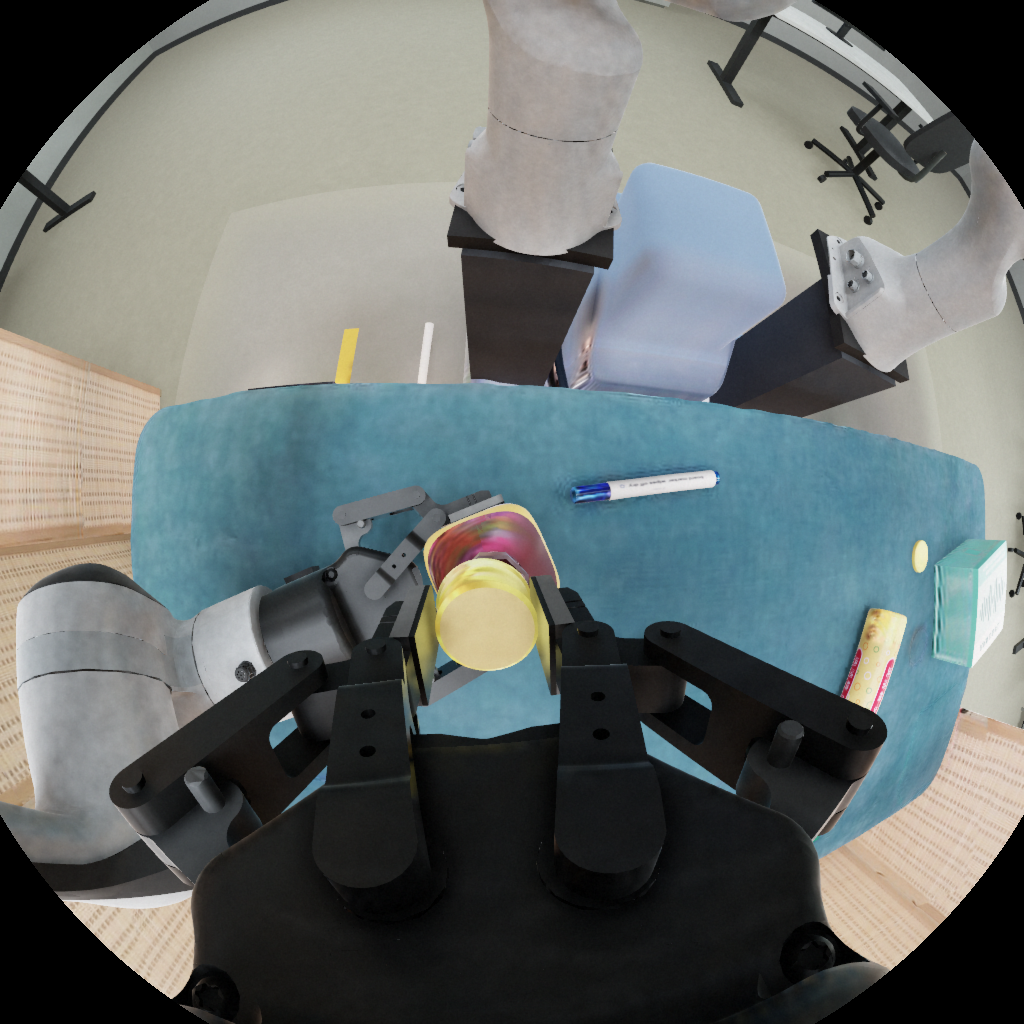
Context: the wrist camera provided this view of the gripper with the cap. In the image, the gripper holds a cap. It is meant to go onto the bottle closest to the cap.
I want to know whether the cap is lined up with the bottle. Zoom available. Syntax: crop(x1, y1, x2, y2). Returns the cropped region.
crop(410, 510, 570, 670)
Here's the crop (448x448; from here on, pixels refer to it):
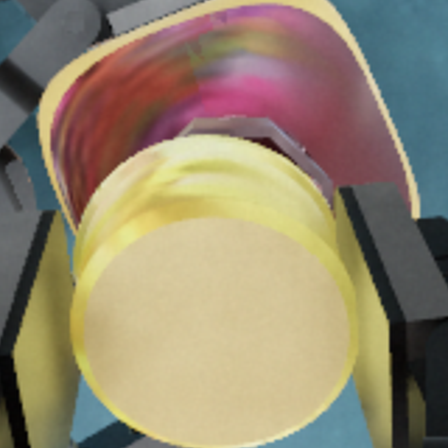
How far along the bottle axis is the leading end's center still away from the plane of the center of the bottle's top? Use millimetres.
Unclear from nearly end-on: about 0 to 16 mm. A look from the side would settle it.
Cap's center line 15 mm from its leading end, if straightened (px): (207, 284)
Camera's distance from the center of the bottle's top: 15.2 cm
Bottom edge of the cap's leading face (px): (208, 376)
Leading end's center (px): (207, 259)
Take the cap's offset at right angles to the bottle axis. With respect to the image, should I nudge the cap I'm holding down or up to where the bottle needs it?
up
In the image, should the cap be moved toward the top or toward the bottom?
Top
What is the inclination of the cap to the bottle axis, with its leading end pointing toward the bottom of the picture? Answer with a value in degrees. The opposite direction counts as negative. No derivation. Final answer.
-11
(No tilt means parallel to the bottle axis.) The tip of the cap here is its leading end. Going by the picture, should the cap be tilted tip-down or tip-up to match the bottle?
tip-down
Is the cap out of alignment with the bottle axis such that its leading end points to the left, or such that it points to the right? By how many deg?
1° left
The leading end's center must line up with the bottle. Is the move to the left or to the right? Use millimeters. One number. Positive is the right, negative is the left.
3.5
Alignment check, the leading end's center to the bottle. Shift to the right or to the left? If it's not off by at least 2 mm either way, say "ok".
Right
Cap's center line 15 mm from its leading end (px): (210, 308)
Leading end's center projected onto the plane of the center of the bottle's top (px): (207, 248)
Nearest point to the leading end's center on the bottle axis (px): (235, 234)
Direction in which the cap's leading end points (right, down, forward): [-0.08, -0.16, 0.98]
